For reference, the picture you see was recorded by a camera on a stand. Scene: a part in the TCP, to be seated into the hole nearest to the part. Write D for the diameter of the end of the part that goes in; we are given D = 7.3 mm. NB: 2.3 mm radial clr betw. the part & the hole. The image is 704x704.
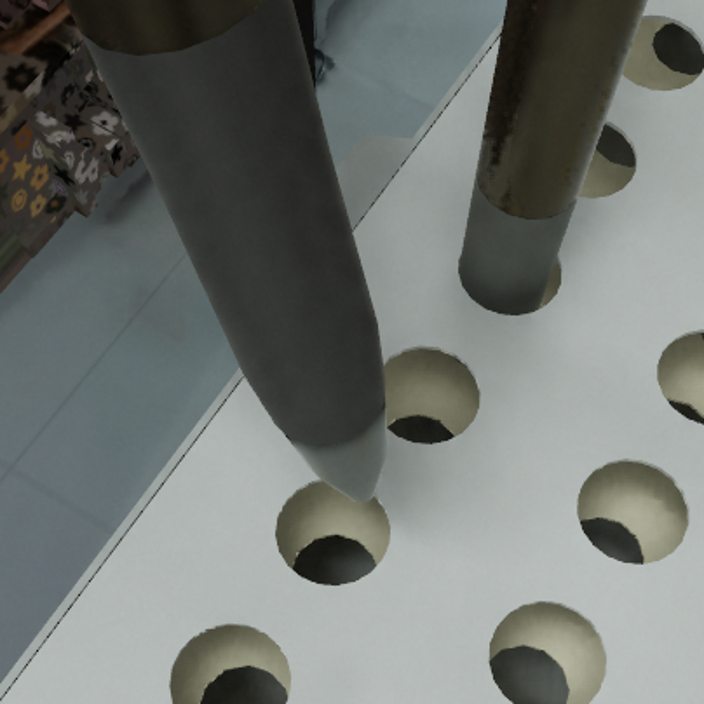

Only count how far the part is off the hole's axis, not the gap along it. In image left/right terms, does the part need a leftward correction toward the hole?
Yes
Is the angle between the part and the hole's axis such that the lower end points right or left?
Right
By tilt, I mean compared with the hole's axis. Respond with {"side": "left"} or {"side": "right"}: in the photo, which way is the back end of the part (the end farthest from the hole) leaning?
{"side": "left"}
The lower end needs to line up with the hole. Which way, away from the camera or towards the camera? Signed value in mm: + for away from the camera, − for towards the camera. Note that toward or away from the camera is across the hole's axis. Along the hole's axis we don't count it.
0.6
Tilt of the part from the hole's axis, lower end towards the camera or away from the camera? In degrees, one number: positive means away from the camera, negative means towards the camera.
-9
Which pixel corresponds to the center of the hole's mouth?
(332, 530)
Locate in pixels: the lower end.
(362, 491)
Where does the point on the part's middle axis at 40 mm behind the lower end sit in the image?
(235, 142)
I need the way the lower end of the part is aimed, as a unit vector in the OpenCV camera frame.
[0.17, 0.44, 0.88]
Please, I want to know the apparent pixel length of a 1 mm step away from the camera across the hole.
9.0
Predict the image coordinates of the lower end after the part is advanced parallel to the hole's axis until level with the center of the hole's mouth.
(360, 536)
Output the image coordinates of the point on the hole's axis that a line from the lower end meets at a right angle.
(331, 486)
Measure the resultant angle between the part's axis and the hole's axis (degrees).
14 degrees
